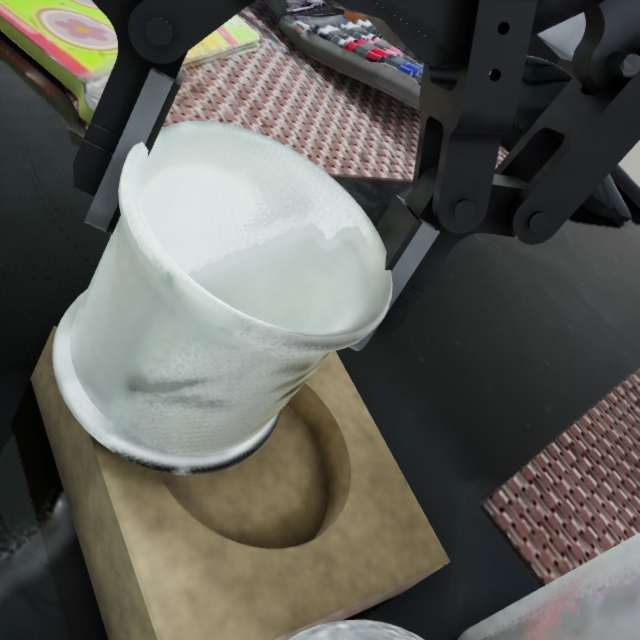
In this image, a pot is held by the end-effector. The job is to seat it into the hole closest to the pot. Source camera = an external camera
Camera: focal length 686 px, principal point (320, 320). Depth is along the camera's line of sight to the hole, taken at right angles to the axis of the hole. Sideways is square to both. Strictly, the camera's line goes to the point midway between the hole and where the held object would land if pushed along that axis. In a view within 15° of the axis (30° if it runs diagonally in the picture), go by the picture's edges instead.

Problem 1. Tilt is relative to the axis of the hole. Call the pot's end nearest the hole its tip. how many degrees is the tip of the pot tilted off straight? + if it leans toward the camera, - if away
-2°
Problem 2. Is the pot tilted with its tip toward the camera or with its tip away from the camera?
It's tilted 2° with its tip away from the camera.
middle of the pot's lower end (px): (173, 371)
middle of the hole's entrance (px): (255, 440)
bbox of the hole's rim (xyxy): [146, 349, 350, 548]
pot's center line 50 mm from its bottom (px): (250, 254)
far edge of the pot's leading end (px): (227, 312)
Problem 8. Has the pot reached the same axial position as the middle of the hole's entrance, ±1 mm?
no
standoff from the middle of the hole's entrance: 0.7 cm
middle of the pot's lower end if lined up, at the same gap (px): (266, 427)
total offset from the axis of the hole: 3.1 cm
